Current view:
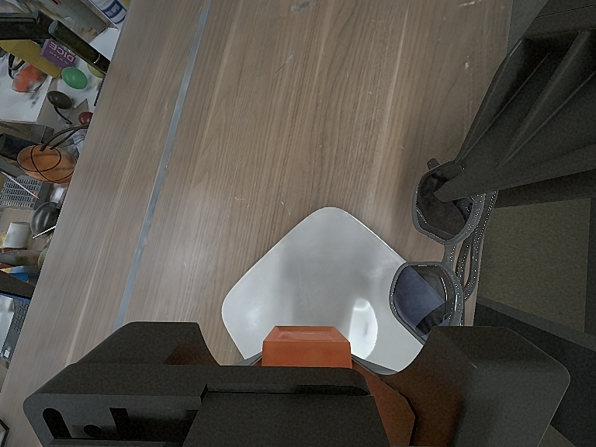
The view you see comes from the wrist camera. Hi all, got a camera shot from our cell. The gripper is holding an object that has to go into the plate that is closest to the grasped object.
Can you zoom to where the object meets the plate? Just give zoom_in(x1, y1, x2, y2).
zoom_in(130, 127, 450, 447)
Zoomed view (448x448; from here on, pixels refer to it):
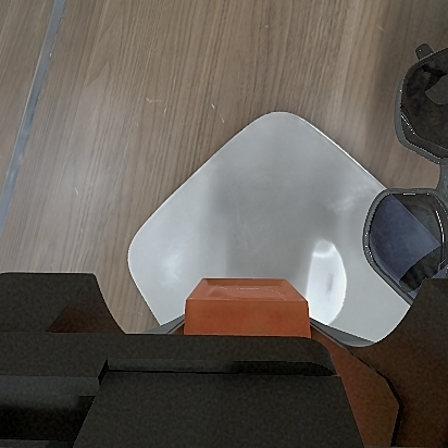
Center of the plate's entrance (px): [275, 274]

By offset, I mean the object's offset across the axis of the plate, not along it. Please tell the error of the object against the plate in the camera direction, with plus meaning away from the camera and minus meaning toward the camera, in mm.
+17.8 mm

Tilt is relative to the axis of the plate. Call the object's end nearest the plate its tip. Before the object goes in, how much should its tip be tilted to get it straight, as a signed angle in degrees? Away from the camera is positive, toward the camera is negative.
-17°

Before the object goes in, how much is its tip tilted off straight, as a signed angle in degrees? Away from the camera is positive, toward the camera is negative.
+17°
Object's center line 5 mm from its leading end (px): [244, 332]
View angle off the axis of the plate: 22°

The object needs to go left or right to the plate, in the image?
Right
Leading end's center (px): [244, 329]
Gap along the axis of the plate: 46.8 mm
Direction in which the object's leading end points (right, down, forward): [0.02, 0.37, 0.93]
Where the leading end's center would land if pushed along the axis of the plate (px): [258, 292]
